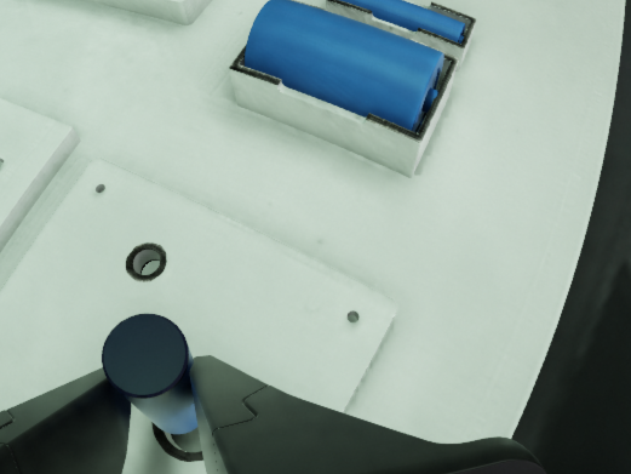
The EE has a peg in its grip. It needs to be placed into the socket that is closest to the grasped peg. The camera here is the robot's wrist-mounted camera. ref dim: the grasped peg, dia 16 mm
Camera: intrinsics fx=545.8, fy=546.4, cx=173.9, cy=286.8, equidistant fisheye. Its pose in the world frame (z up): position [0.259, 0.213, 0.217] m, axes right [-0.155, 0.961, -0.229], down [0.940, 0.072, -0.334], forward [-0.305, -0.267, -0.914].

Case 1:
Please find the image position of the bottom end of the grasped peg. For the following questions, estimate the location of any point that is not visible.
(178, 404)
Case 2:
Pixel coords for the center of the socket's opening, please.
(192, 421)
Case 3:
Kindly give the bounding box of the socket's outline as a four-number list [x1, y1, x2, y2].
[161, 389, 224, 452]
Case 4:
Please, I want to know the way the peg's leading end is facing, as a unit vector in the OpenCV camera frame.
[0.13, 0.39, 0.91]
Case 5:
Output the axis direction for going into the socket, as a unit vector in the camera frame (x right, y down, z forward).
[0.23, 0.33, 0.91]
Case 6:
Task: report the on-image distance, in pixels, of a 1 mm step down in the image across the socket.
3.7
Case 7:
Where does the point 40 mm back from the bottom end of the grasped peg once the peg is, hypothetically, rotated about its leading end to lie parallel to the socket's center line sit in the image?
(133, 378)
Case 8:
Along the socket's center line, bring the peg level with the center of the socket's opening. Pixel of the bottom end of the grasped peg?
(181, 406)
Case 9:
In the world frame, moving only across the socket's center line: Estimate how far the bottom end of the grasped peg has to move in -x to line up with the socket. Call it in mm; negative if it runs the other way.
-3.5
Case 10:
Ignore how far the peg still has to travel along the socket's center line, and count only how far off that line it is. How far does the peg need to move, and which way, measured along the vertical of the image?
4.0 mm toward the bottom
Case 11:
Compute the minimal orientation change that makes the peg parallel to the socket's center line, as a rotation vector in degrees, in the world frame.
[5, 4, 0]
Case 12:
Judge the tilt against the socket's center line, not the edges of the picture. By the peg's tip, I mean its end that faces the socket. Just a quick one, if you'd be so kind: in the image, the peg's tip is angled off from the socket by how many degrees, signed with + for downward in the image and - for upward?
+3°
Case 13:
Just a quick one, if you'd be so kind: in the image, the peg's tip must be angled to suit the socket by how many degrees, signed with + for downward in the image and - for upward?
-3°
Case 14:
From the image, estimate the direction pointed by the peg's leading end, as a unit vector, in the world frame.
[0.07, -0.09, -0.99]
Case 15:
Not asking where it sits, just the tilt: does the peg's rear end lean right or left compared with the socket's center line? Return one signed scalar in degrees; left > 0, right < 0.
-6
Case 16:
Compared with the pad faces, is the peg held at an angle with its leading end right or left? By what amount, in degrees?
0°
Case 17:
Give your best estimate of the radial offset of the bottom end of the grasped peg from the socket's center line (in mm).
5.0 mm
